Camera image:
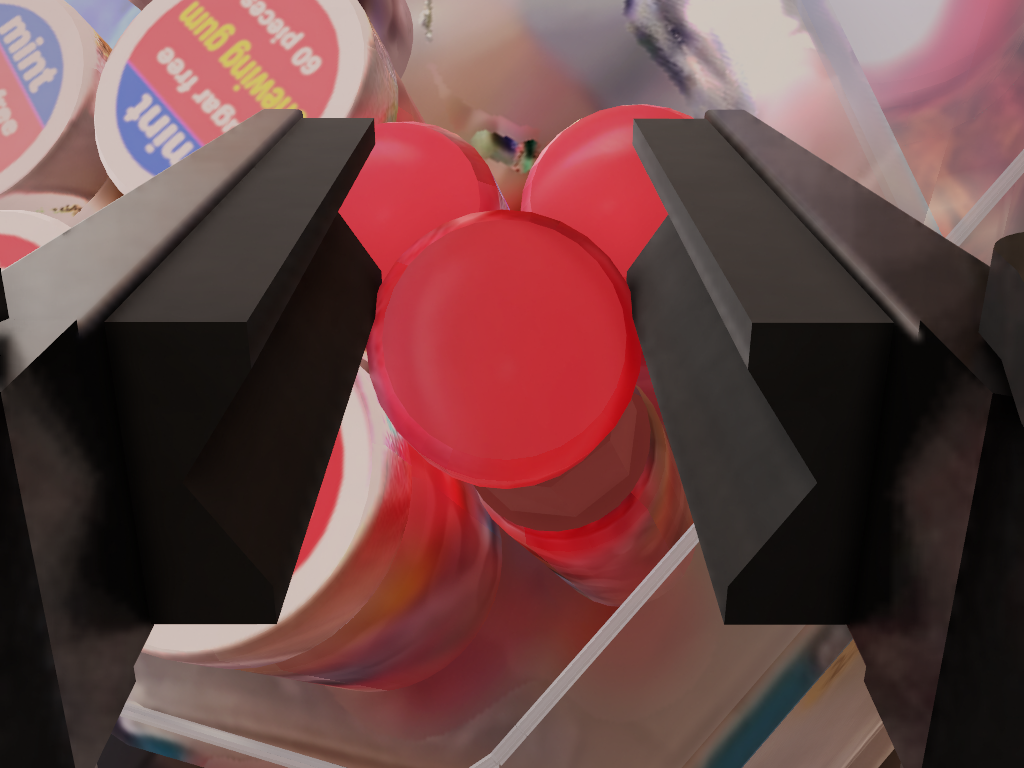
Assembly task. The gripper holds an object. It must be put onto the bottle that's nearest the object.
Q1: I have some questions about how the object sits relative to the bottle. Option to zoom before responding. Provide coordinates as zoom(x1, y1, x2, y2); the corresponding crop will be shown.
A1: zoom(290, 210, 700, 620)
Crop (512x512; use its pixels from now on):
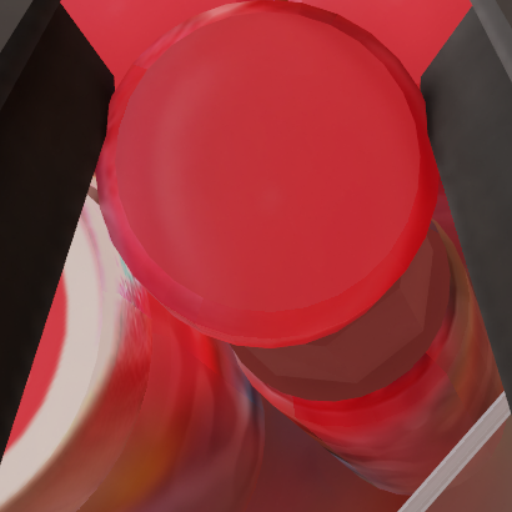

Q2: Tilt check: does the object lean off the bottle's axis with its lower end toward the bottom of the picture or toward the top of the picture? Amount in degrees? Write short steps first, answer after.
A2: Lower end at (267, 196)
20 mm back along its center line: (267, 158)
If it were straight, that would be at (210, 116)
The difference has a component of 42.8 px toward the bottom of the picture
At about 11.3 px/mm, that's 42.8 / 11.3 = 3.8 mm
Its top leans asin(3.8 / 20) = 11° that way, so its lower end points toward the top of the picture
=> Up, 11 degrees

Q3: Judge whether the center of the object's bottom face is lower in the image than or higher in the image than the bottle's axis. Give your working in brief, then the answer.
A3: Lower end at (267, 196), bottle at (296, 234)
Gap along the axis ≈ 6.9 mm
Pushed straight on, it lands at (283, 219)
Its miss has a component of 16.0 px toward the top of the picture
Scale that way ≈ 9.47 px/mm
Offset = 16.0 / 9.47 = 1.7 mm
=> Higher

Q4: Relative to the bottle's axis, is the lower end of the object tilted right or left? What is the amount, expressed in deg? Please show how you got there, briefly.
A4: Lower end at (267, 196)
20 mm back along its center line: (267, 158)
If it were straight, that would be at (210, 116)
The difference has a component of 55.1 px right
At about 11.85 px/mm, that's 55.1 / 11.85 = 4.6 mm
Its top leans asin(4.6 / 20) = 13° that way, so its lower end points left
=> Left, 13 degrees

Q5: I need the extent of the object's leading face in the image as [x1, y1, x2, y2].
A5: [118, 51, 417, 346]

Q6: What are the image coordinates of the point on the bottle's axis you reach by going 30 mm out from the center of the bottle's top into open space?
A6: (215, 119)
